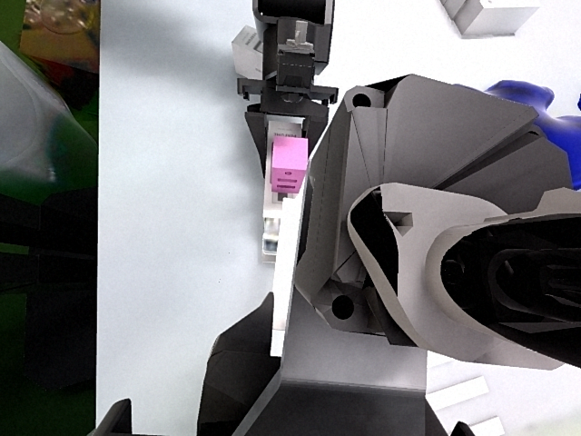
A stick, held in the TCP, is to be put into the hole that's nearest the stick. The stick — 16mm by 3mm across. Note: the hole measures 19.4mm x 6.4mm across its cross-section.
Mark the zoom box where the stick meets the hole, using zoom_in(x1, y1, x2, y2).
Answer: zoom_in(240, 170, 340, 270)
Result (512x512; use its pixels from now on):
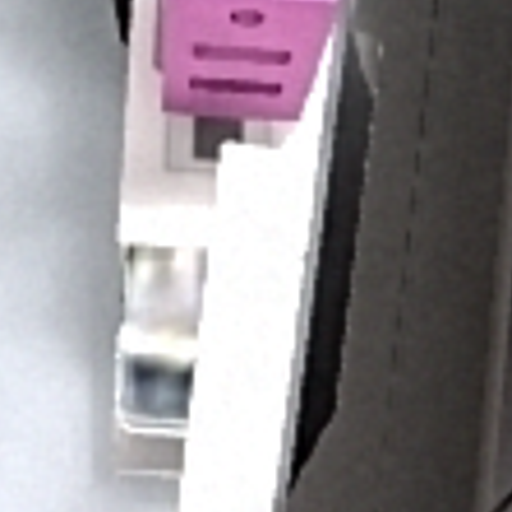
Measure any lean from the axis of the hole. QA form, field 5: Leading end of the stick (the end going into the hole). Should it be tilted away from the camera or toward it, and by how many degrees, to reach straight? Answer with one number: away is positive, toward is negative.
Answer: -18°
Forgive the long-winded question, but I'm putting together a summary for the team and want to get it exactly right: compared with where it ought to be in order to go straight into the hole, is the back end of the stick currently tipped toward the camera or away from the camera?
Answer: Toward
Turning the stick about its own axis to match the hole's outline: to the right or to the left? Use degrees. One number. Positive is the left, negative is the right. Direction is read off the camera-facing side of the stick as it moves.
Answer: 1
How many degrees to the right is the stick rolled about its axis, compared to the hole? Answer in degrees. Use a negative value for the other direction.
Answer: 1
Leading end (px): (263, 152)
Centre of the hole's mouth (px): (241, 54)
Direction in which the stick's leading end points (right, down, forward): [0.07, -0.83, 0.56]
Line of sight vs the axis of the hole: 64°
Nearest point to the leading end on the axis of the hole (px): (236, 151)
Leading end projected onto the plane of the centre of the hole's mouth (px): (267, 55)
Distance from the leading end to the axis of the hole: 5 mm
